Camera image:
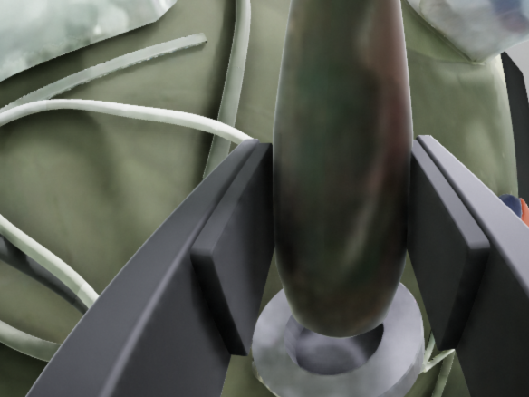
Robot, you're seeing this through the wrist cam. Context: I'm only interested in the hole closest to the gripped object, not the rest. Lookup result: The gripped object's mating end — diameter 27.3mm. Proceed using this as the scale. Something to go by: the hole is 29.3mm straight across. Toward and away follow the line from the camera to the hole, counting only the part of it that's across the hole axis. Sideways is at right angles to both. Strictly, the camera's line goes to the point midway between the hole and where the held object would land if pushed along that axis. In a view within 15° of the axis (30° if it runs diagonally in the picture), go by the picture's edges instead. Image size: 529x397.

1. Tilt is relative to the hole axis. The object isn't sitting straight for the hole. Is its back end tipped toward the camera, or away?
Away
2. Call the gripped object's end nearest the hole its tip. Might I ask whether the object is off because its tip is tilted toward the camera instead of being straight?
Yes
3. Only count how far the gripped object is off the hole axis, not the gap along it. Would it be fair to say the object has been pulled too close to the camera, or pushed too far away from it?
pulled
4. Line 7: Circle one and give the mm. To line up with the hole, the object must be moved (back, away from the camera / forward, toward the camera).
Back, away from the camera, 1.3 mm
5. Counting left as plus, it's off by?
-2.2 mm
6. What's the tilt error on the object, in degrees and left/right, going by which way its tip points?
20.0° left
